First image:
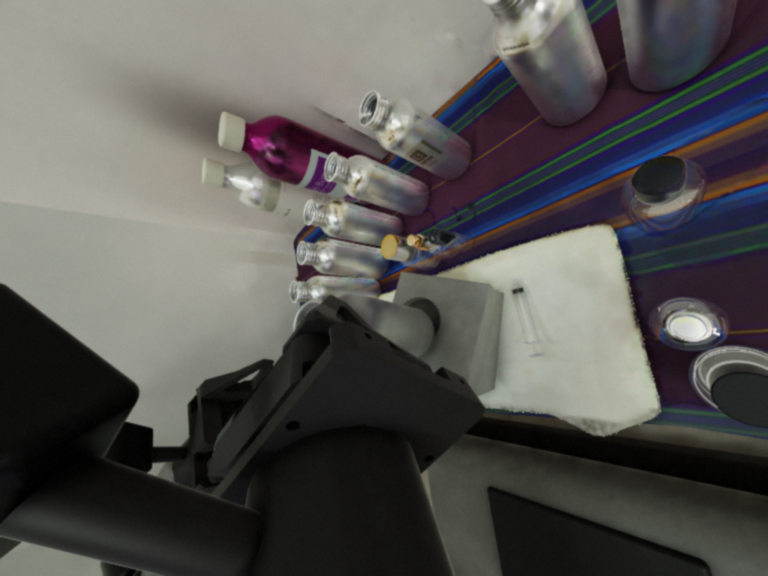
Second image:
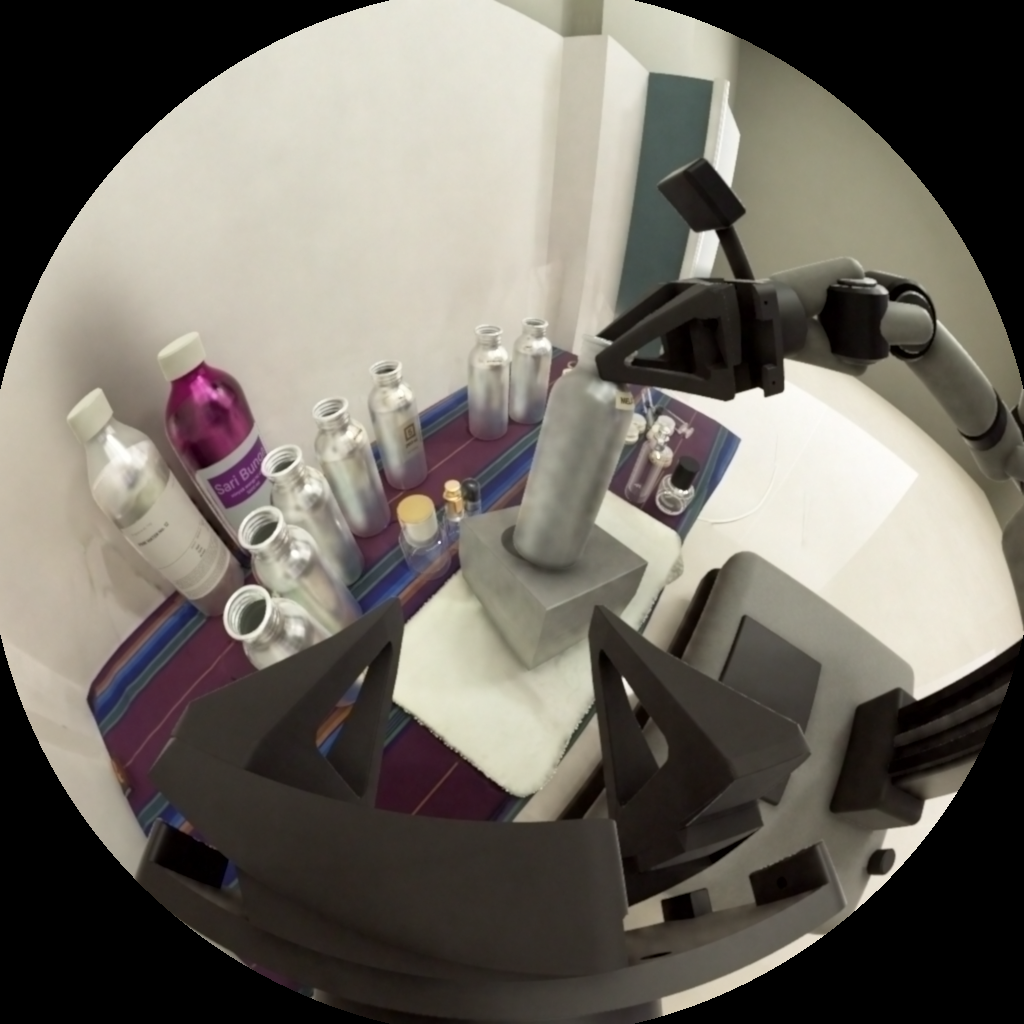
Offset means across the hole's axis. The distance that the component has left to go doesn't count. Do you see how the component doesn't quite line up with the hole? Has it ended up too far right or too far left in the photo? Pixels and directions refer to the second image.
It's ended up too far right.
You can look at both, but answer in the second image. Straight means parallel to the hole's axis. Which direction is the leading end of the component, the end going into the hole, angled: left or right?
left
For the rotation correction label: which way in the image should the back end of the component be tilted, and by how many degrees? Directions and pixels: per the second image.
Left, 6°
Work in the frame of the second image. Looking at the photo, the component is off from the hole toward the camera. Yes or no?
Yes
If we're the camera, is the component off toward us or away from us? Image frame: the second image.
toward us
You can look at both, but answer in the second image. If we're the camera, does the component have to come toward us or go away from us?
away from us
